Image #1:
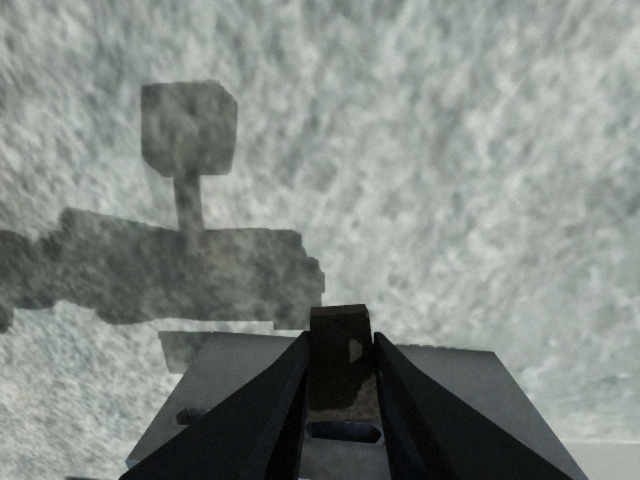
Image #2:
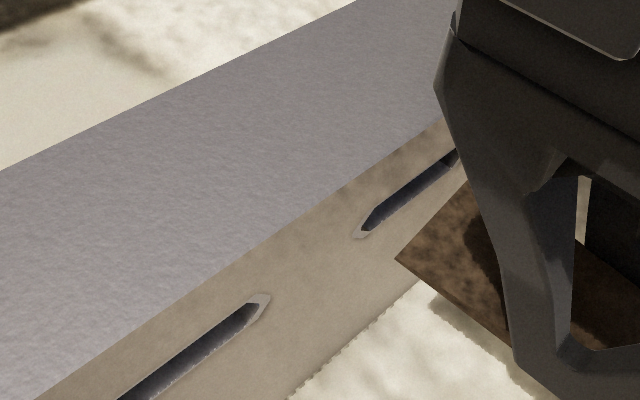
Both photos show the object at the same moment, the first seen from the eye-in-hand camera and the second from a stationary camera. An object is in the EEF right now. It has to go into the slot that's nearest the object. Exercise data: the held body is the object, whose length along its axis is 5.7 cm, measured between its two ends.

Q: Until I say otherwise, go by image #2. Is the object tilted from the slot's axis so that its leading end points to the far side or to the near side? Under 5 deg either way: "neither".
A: Near side
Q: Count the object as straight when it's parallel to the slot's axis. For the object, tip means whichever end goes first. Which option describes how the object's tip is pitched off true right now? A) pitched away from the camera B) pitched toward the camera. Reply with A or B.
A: B
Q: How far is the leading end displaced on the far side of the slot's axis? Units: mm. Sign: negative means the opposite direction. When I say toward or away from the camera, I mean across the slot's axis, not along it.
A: 0
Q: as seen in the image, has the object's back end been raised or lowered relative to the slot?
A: it's been lowered.
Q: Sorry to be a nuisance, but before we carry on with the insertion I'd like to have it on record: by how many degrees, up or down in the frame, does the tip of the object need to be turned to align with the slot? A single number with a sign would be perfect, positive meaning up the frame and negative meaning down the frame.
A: -2°
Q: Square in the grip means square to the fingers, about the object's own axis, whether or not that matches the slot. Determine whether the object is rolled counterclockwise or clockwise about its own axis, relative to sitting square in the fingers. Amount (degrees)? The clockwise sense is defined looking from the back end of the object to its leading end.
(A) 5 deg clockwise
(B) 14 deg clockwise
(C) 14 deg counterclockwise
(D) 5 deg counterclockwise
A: D
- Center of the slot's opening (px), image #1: (343, 431)
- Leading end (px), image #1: (344, 419)
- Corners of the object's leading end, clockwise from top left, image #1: (309, 420), (380, 416), (380, 418), (309, 422)
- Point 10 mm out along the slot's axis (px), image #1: (344, 417)
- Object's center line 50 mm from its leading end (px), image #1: (340, 322)
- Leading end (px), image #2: (439, 209)
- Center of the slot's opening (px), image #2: (415, 187)
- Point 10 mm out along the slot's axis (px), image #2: (449, 212)
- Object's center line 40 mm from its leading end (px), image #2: (589, 329)
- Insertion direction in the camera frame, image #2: [-0.69, -0.57, 0.44]
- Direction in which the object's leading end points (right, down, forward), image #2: [-0.74, -0.62, 0.26]
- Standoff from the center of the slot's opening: 8 mm
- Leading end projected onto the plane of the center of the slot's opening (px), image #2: (413, 190)
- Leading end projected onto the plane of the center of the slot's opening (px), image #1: (343, 429)
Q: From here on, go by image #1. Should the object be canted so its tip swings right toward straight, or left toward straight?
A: Left
